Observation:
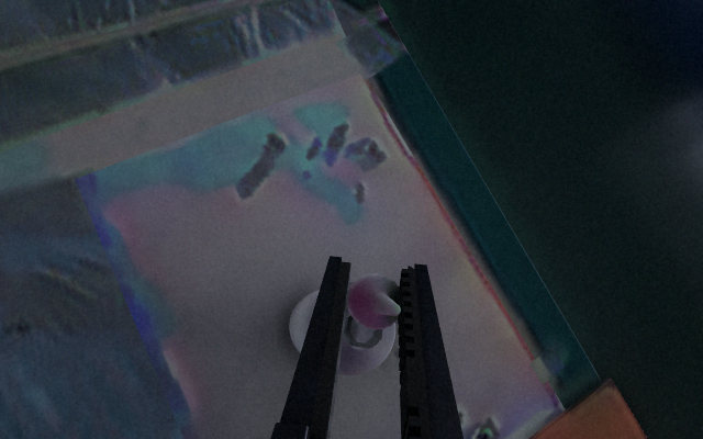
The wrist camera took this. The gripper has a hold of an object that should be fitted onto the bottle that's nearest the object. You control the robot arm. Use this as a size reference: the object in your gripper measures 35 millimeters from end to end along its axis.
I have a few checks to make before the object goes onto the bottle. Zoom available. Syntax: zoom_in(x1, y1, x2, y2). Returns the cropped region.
zoom_in(280, 220, 460, 400)
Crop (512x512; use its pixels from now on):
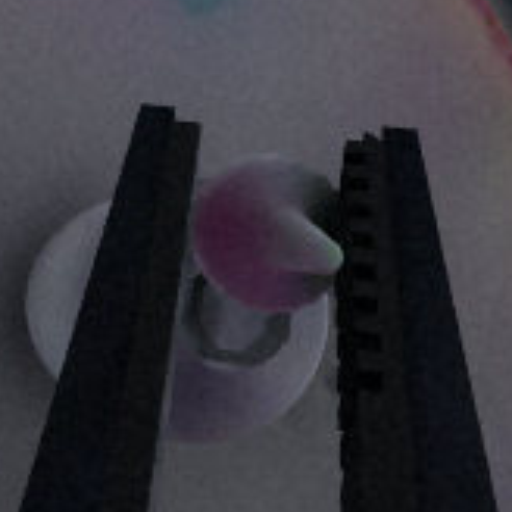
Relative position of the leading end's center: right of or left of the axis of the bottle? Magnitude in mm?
2 mm right
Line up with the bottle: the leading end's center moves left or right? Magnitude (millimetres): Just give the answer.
2 mm left
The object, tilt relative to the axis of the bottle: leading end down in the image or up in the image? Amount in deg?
8° up
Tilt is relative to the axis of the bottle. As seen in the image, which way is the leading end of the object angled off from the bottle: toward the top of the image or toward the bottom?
top
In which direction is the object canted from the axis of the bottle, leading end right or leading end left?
Right
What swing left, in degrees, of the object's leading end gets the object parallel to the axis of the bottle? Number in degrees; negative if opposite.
+5
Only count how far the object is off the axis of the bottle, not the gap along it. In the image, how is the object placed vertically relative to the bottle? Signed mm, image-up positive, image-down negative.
+9 mm
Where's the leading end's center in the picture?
(259, 227)
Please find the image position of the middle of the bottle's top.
(240, 309)
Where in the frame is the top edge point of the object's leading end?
(259, 153)
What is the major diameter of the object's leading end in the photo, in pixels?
150
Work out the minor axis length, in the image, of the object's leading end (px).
144
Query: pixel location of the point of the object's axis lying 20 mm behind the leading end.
(290, 241)
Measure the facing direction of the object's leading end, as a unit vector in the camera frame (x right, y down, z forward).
[-0.10, 0.14, 0.99]
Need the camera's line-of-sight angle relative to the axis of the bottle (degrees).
12
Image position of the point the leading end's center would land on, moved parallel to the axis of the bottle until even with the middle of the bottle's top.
(253, 229)
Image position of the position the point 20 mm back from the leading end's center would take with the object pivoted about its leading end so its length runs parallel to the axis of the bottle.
(306, 212)
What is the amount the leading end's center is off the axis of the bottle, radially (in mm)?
9
